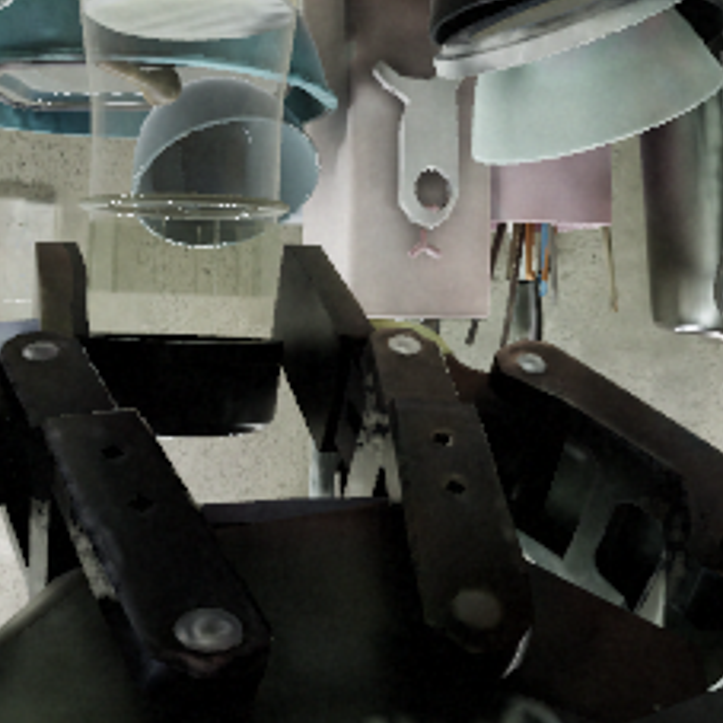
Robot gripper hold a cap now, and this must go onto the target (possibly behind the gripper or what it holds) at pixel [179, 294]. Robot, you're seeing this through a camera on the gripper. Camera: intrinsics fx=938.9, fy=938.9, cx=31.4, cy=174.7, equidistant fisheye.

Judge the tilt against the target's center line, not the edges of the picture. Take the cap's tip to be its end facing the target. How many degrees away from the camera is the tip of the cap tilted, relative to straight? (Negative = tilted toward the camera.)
1.6°
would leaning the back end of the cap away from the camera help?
yes
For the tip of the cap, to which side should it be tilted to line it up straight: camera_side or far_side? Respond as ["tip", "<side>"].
["tip", "camera_side"]
